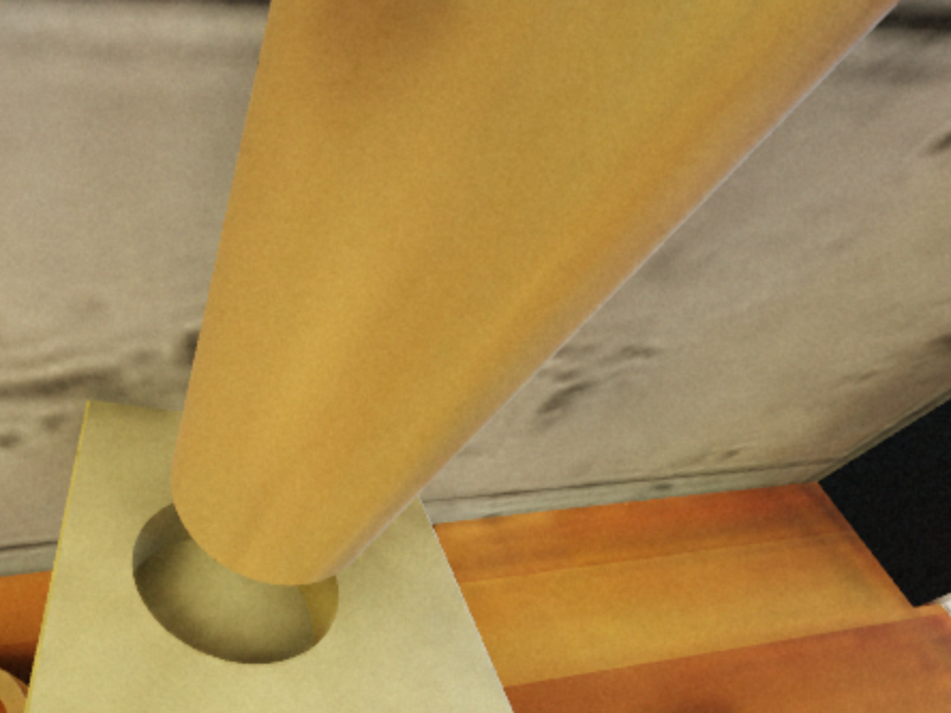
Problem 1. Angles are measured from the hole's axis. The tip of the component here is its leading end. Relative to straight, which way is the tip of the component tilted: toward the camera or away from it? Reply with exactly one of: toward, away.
away
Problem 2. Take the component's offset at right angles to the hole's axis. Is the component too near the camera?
No
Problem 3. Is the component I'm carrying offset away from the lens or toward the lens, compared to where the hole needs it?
It's offset away from the lens.
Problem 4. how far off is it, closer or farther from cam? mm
farther, 3.4 mm
